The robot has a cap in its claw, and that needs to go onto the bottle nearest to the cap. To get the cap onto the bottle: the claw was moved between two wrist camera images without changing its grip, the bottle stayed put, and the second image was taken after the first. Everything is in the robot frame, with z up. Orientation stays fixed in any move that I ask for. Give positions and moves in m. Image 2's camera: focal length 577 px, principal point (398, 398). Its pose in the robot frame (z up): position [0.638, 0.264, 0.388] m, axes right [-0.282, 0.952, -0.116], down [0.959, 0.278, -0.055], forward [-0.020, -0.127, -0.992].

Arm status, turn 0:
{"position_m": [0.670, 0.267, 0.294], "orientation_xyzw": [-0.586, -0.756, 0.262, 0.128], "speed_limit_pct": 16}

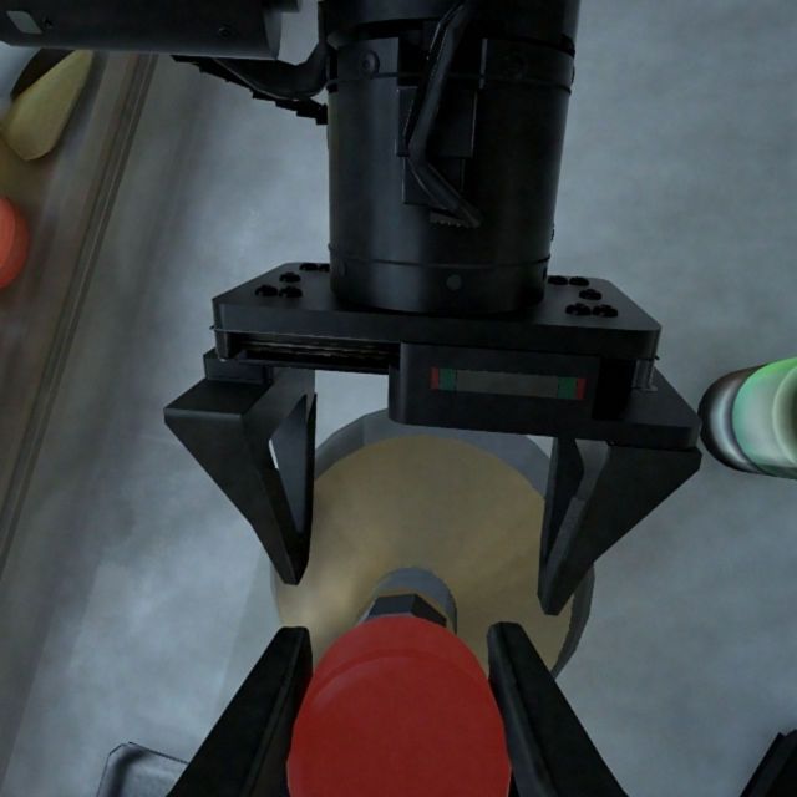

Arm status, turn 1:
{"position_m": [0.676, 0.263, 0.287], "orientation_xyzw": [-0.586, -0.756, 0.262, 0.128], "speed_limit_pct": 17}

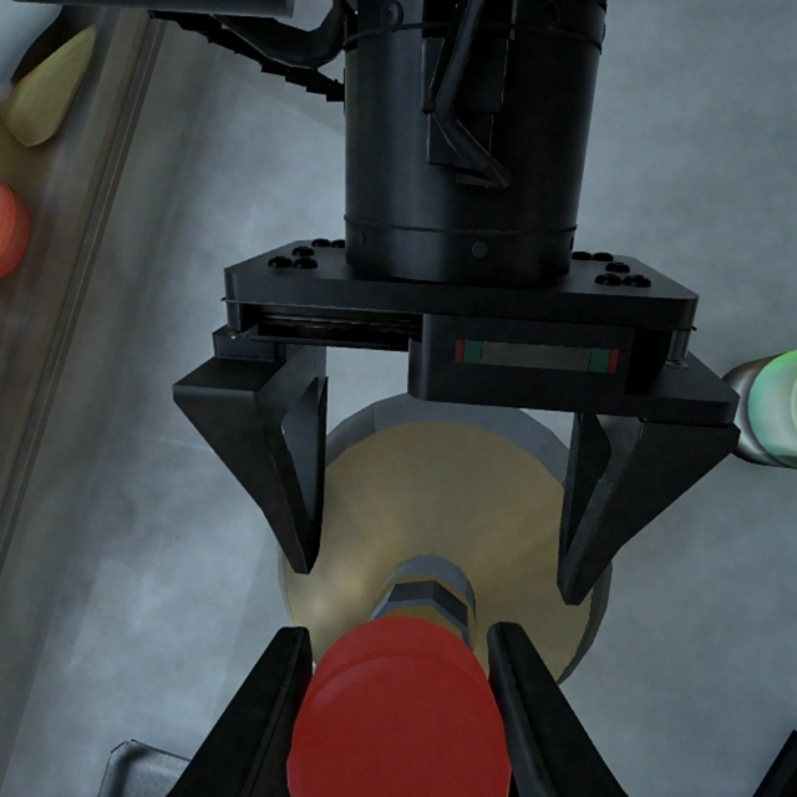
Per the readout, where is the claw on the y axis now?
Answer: 0.263
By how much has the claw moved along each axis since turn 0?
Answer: [0.006, -0.004, -0.007]
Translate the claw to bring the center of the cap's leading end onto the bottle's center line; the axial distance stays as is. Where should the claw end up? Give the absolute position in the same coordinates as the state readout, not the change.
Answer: [0.679, 0.264, 0.287]
